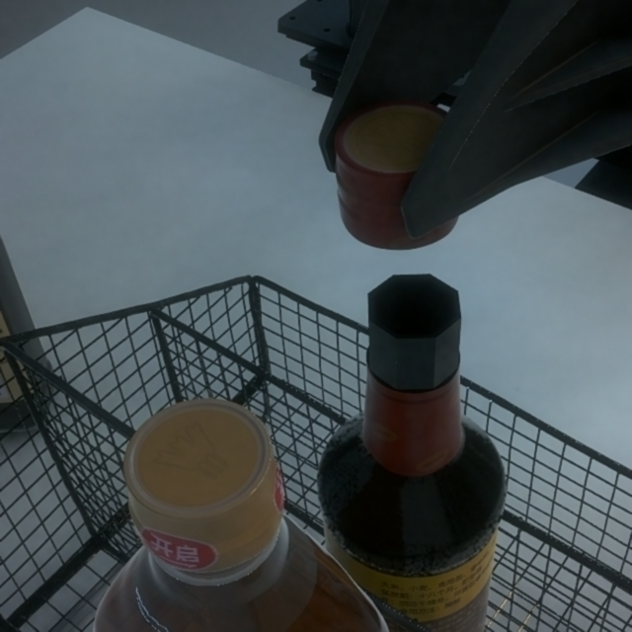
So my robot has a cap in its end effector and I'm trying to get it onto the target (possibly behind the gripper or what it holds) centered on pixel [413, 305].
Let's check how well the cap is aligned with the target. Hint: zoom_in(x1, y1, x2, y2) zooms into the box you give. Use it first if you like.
zoom_in(240, 100, 610, 470)
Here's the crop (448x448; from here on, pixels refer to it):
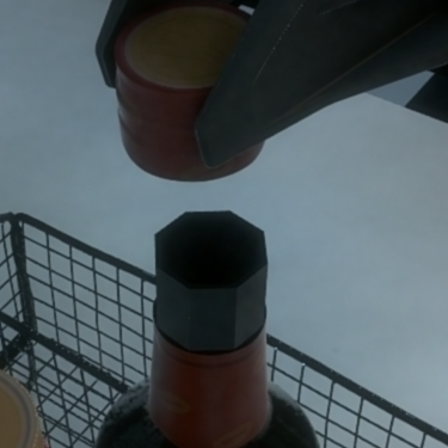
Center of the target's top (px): (210, 248)
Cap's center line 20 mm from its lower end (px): (192, 63)
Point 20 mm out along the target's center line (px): (211, 182)
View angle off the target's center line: 45°

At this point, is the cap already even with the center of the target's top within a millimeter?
No
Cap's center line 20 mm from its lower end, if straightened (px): (194, 60)
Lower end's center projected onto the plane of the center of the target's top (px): (194, 224)

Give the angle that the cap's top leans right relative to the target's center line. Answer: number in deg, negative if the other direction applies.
-1

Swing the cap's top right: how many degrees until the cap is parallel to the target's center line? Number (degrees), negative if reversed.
+1

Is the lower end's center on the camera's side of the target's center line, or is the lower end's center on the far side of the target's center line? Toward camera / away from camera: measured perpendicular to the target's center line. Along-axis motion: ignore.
Far side

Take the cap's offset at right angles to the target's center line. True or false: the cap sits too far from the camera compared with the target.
True

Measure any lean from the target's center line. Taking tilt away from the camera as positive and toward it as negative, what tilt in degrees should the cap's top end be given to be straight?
+2°

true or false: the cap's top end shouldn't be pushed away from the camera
false
